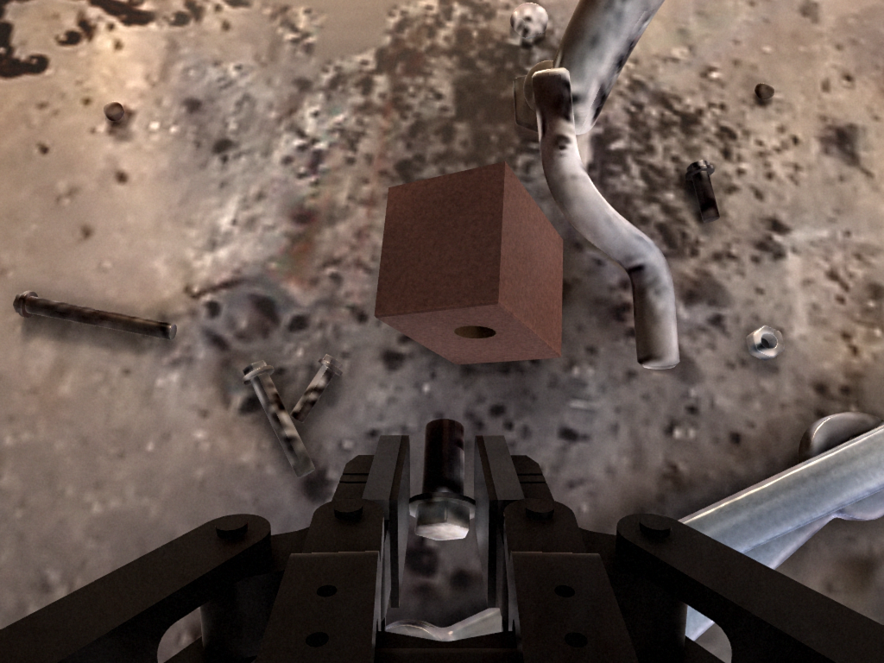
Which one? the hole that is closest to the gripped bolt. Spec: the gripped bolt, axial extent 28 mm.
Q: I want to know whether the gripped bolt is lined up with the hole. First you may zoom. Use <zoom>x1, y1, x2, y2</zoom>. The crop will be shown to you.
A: <zoom>300, 300, 660, 660</zoom>
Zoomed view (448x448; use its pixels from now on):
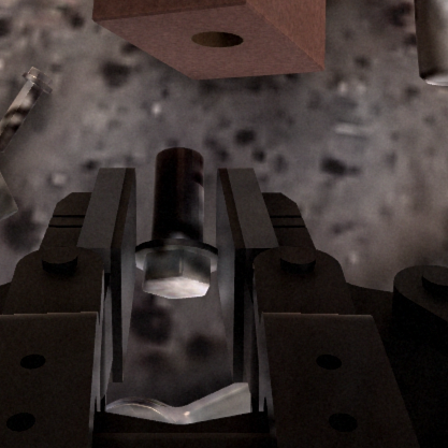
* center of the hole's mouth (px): [217, 39]
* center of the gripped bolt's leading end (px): [179, 157]
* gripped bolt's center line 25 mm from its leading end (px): [173, 274]
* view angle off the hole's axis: 72°
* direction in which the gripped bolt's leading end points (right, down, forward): [0.05, -0.80, 0.59]
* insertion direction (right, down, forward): [0.07, -0.95, 0.31]
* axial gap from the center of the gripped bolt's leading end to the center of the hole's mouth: 27 mm
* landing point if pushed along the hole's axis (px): [188, 34]
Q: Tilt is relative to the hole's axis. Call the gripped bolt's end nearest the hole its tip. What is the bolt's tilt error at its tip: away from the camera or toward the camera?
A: The tip is off by 18° away from the camera.
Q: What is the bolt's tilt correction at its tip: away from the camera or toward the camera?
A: The tip needs 18° toward the camera.
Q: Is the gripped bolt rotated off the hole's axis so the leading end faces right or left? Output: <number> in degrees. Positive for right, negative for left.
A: -1
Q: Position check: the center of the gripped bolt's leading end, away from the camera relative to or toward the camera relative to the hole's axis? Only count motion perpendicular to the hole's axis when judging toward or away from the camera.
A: toward
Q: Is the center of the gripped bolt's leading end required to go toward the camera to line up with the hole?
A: no
